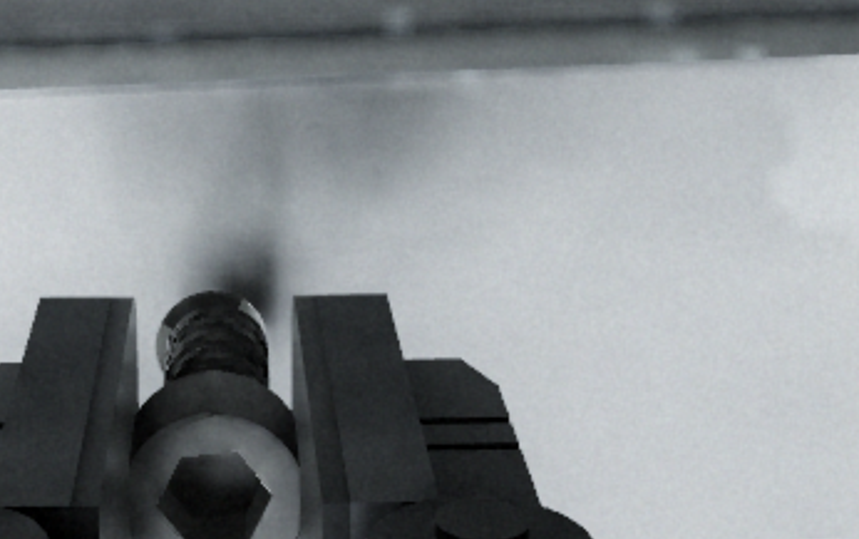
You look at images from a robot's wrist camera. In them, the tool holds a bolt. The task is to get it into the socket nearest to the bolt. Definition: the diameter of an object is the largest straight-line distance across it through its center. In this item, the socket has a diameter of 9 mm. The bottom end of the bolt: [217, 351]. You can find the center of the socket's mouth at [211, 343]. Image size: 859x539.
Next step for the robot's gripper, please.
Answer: Tilt the bolt's tail end 6° to the right and 3° further from the camera, pivoting on its leading end. Then slide it straight in.
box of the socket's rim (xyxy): [157, 292, 265, 394]
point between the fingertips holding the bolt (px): [213, 462]
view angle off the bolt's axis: 21°
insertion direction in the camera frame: [-0.13, -0.23, 0.97]
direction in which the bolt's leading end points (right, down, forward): [-0.01, -0.21, 0.98]
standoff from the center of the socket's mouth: 2.5 mm
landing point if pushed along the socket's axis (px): [213, 339]
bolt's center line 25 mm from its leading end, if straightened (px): [256, 487]
